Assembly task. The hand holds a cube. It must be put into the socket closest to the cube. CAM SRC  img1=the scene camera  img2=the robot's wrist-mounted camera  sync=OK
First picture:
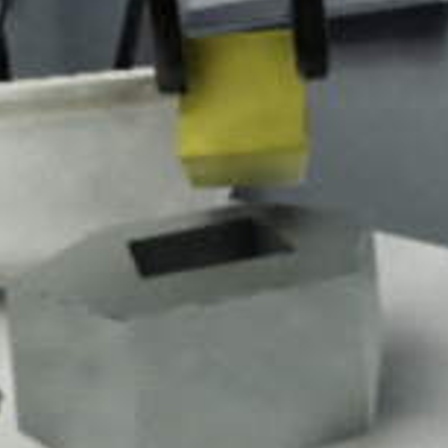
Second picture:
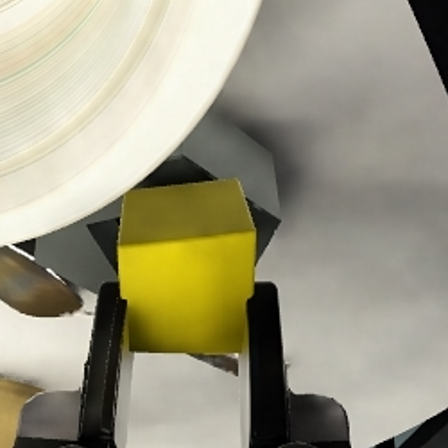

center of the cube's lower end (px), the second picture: (182, 237)
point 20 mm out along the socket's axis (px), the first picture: (195, 145)
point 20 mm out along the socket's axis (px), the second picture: (147, 306)

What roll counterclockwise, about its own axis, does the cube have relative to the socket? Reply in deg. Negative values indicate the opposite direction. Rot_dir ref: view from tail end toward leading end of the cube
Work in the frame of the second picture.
-16

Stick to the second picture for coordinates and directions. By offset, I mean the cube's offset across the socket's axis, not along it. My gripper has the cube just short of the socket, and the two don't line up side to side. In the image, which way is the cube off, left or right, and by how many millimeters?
Right, 8 mm

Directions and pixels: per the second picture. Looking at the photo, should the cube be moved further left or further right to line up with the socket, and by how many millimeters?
Further left, 8 mm
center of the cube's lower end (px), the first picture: (246, 172)
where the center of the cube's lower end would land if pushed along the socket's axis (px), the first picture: (250, 218)
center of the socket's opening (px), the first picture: (204, 244)
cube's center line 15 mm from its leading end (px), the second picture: (184, 267)

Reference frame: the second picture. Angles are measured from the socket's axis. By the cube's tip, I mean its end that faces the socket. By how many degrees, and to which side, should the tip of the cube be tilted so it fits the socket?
2° to the right

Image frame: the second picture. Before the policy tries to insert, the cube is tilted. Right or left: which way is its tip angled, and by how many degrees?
Left, 2 degrees

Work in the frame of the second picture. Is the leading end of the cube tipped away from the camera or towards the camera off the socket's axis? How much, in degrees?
25° away

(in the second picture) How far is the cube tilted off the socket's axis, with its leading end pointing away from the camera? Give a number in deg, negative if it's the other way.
+25
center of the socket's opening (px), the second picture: (150, 246)
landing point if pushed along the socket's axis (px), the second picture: (182, 205)

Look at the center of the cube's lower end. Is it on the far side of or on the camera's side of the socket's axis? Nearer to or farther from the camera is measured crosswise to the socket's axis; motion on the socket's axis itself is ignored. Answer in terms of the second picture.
camera's side

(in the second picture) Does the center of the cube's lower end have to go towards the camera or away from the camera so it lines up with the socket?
away
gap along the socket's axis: 10 mm
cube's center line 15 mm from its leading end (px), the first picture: (244, 110)
